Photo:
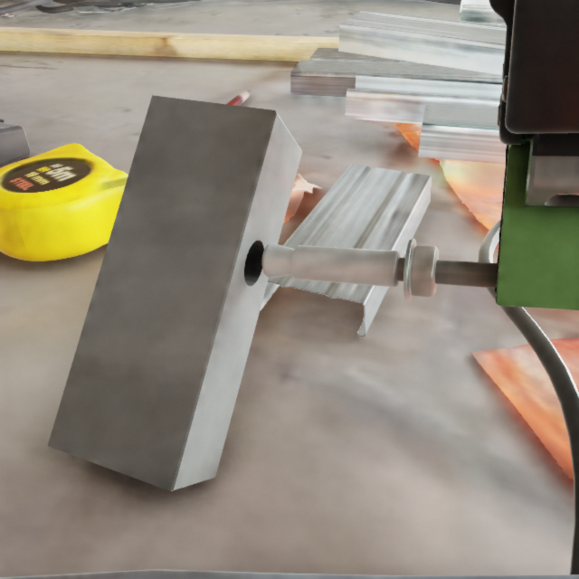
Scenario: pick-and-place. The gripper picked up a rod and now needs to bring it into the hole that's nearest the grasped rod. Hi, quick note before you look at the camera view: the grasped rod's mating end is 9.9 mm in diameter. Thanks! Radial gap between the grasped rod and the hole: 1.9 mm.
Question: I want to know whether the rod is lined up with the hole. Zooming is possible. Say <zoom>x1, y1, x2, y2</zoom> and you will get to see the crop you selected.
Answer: <zoom>150, 150, 370, 370</zoom>
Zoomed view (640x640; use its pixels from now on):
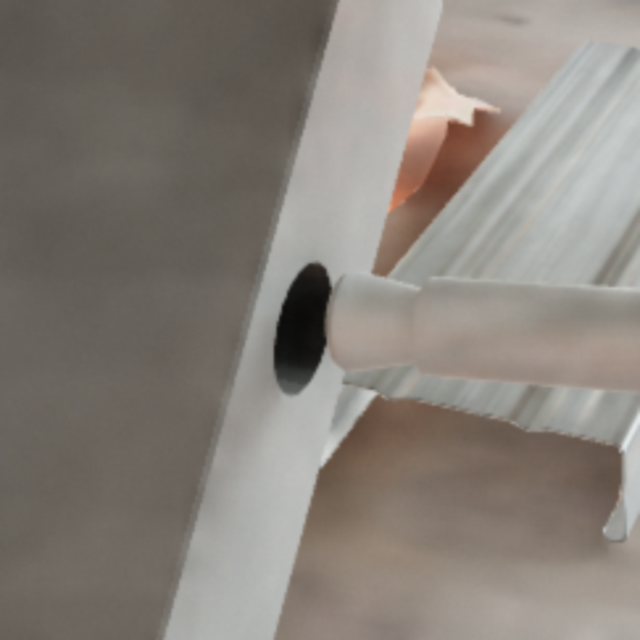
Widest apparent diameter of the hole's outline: 137 px
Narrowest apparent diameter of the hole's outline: 52 px
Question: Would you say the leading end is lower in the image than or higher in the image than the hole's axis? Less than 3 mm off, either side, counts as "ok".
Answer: ok
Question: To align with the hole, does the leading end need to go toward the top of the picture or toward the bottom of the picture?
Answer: Down
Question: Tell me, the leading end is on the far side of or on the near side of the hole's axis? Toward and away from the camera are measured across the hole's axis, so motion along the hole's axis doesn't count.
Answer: Near side
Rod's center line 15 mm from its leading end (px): (480, 330)
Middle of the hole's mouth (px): (304, 329)
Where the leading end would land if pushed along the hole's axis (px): (296, 312)
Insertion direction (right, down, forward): [-0.92, -0.21, 0.32]
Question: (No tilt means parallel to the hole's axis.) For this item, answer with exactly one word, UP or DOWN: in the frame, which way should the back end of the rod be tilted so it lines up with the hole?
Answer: DOWN
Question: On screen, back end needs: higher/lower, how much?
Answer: Lower, 8°
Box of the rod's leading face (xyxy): [315, 271, 350, 368]
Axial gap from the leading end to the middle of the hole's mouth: 3.9 mm
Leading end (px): (333, 320)
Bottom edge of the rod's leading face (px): (329, 368)
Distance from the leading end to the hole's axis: 3.1 mm
